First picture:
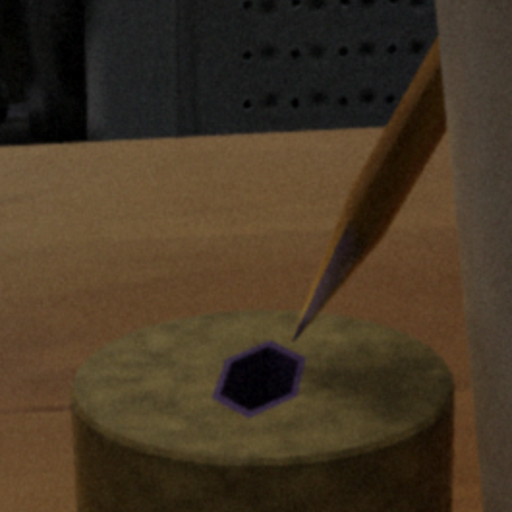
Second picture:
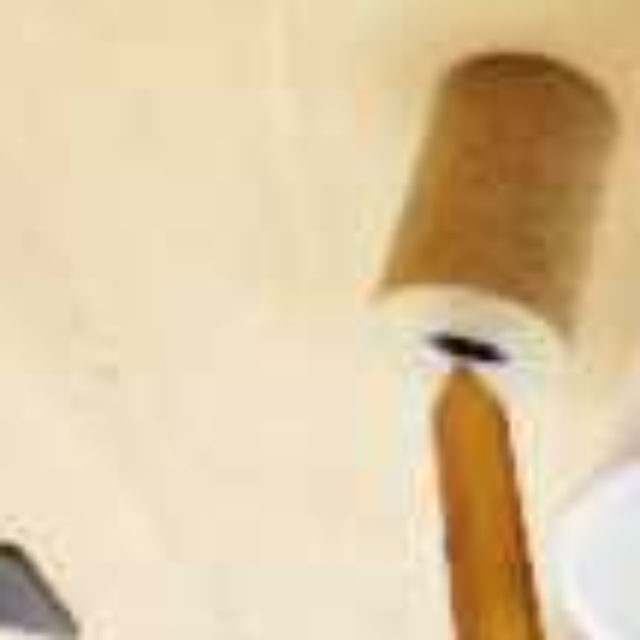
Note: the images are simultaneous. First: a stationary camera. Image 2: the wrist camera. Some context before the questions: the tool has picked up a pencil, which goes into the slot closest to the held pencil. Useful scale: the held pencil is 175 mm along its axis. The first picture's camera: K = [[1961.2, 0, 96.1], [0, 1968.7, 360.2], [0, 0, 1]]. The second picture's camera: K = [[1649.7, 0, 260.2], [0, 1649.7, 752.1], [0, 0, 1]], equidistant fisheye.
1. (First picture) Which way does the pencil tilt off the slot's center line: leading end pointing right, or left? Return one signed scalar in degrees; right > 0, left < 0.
-24.7
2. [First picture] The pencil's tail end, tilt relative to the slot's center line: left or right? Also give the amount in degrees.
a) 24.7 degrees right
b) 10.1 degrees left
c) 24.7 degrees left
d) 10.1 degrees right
a
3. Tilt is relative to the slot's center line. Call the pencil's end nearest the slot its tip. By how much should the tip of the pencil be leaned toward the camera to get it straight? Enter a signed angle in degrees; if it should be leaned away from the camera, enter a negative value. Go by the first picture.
17.2°
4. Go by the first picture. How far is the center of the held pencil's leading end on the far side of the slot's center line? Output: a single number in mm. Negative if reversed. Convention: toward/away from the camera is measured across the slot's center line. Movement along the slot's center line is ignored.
0
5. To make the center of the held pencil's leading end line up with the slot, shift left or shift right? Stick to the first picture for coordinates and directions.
left
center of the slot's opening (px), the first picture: (260,377)
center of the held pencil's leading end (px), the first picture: (293,339)
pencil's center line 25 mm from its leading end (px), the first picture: (417,124)
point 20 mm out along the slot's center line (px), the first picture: (256,166)
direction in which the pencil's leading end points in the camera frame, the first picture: [-0.35, 0.71, 0.62]
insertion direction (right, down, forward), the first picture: [0.05, 0.92, 0.38]
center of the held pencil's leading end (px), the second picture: (460,355)
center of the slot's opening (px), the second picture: (467,348)
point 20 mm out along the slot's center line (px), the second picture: (441,450)
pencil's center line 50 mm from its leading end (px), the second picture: (487,548)
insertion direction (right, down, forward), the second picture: [0.27, -0.92, 0.28]
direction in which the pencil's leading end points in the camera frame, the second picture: [0.02, -0.73, 0.69]
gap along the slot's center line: 3 mm
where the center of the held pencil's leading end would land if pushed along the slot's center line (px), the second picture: (465,338)
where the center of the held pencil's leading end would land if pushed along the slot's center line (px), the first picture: (293,375)
